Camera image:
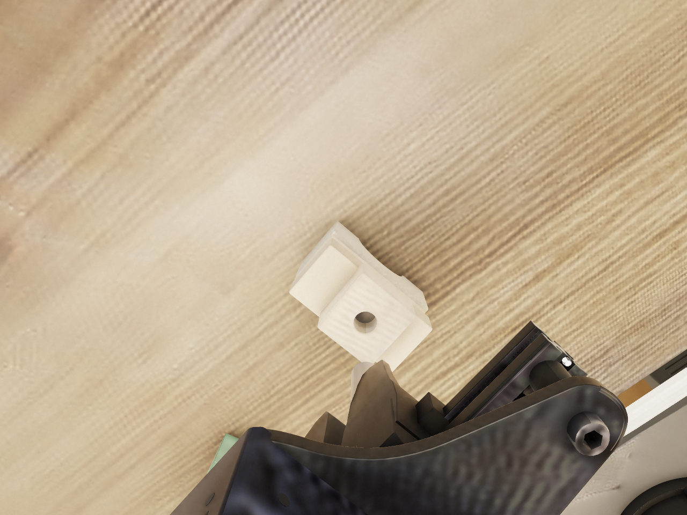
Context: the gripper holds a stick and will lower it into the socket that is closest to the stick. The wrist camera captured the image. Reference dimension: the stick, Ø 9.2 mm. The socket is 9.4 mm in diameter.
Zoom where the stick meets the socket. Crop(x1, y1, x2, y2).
crop(280, 250, 450, 420)
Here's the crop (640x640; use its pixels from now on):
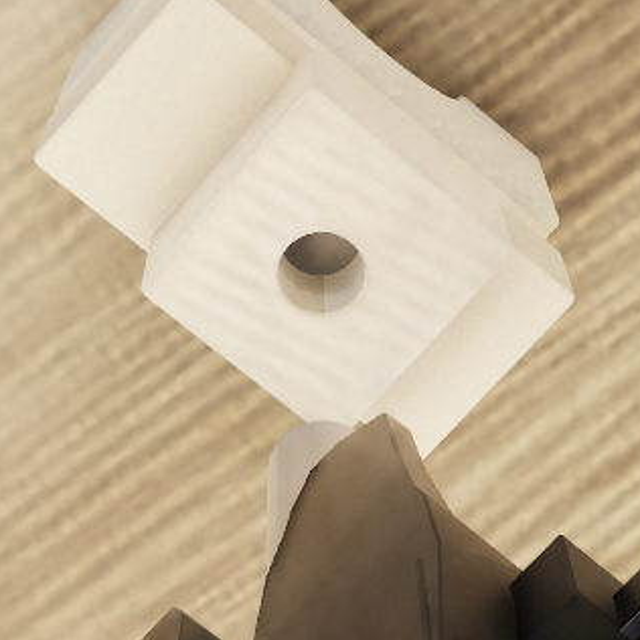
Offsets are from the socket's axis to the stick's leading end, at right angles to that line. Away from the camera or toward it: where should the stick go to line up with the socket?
Away from it
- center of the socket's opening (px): (321,275)
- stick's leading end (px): (323,470)
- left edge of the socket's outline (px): (277,276)
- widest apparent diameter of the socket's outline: 88 px
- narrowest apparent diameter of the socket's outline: 82 px
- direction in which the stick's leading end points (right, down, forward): [0.02, -0.24, 0.97]
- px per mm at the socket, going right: 9.2
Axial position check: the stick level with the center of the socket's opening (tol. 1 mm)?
no
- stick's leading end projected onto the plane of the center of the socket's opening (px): (318,235)
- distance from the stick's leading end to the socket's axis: 5 mm
